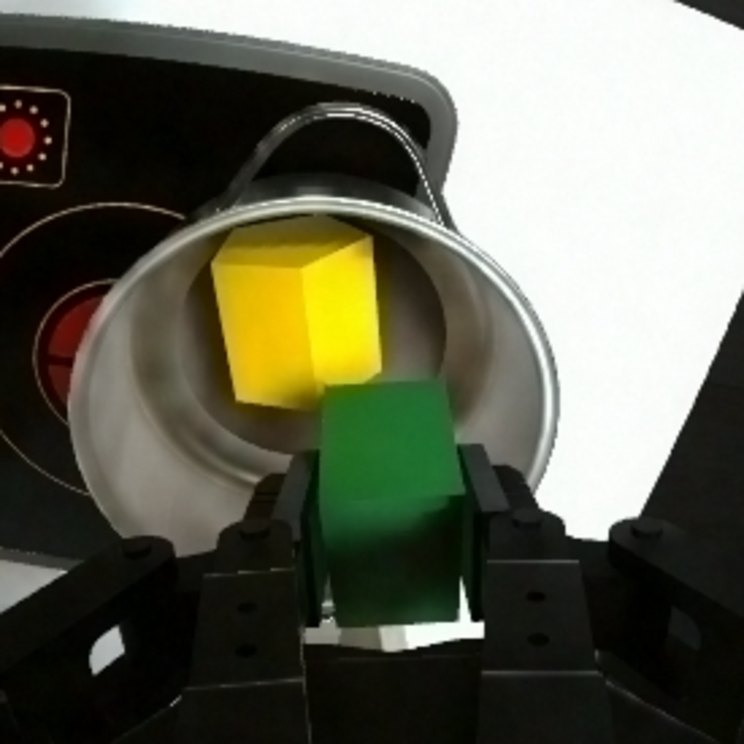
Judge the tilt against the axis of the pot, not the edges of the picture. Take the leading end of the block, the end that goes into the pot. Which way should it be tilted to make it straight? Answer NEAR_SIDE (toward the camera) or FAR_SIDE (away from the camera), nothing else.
FAR_SIDE
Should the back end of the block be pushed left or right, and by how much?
Right, 4°
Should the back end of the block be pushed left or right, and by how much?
Right, 4°
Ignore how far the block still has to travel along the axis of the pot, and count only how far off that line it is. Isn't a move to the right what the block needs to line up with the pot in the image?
No
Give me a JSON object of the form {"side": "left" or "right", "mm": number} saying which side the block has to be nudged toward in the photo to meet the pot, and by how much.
{"side": "left", "mm": 17}
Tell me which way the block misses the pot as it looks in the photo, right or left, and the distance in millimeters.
Right, 17 millimeters
